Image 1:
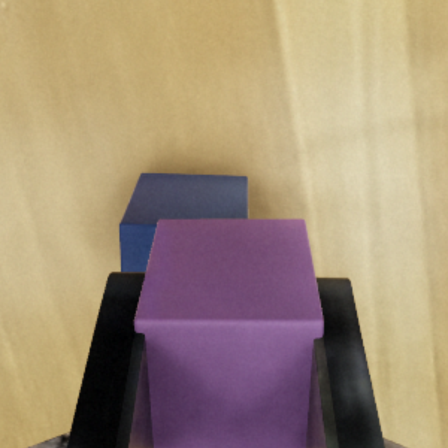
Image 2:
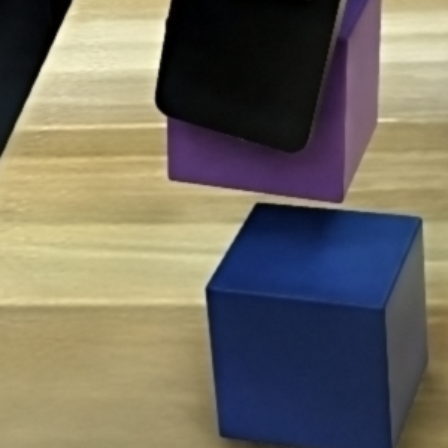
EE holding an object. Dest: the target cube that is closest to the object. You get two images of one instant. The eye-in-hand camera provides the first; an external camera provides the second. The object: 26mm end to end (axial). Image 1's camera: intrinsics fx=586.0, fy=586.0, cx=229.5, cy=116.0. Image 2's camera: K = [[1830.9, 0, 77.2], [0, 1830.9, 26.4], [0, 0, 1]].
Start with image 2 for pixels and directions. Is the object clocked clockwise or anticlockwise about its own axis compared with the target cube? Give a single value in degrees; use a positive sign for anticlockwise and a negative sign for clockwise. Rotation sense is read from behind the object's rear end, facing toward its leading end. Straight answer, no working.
2
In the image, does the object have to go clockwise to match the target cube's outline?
Yes.
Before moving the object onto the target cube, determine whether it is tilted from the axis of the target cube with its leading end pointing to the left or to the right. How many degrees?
4° left
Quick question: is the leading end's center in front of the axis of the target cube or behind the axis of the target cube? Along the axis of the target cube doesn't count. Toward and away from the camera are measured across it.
behind
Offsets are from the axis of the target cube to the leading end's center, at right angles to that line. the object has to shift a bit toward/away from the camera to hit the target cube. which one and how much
toward, 11.9 mm
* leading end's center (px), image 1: [232, 277]
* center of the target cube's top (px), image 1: [183, 282]
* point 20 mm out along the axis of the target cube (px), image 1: [171, 351]
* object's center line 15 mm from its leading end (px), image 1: [231, 338]
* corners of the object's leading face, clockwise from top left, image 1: [157, 217], [305, 217], [300, 332], [166, 332]
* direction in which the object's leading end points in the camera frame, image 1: [0.02, -0.38, 0.92]
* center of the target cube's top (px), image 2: [315, 250]
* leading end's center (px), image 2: [275, 153]
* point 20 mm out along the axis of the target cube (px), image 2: [307, 124]
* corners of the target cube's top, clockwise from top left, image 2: [255, 199], [424, 214], [384, 307], [202, 287]
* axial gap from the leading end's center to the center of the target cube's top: 9.9 mm
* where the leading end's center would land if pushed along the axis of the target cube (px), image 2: [279, 212]
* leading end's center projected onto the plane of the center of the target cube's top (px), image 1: [233, 248]
